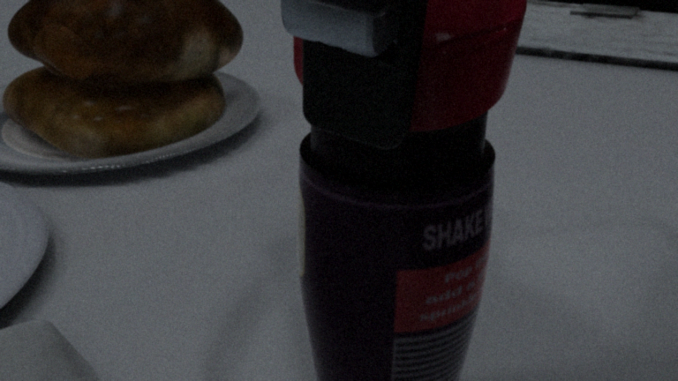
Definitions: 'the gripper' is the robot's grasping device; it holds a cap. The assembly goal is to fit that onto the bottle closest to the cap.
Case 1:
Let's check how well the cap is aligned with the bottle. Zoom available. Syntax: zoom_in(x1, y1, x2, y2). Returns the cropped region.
zoom_in(220, 0, 570, 350)
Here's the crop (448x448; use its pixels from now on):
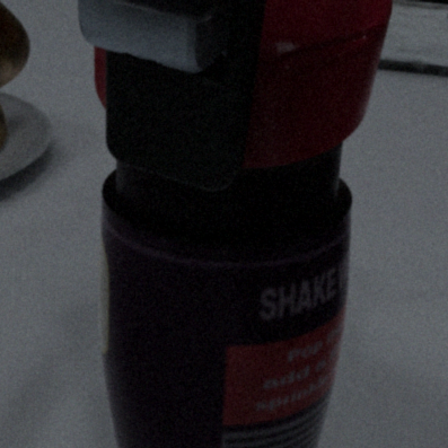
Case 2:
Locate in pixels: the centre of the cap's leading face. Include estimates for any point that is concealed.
(231, 80)
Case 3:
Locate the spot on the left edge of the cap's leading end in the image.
(95, 69)
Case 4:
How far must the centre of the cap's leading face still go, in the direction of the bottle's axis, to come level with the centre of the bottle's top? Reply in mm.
10 mm
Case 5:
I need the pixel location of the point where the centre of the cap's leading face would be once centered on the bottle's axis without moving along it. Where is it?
(230, 80)
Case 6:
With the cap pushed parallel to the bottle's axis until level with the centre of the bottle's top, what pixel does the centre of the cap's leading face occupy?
(228, 132)
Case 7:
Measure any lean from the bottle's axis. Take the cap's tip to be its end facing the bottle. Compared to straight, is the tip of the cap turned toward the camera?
No
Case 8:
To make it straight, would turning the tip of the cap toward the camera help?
Yes
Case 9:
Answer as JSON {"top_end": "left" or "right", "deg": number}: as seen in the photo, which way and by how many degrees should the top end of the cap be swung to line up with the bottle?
{"top_end": "left", "deg": 3.4}
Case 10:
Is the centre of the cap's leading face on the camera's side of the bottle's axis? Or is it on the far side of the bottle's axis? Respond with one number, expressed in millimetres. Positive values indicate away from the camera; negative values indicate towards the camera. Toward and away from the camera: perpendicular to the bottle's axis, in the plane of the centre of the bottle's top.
0
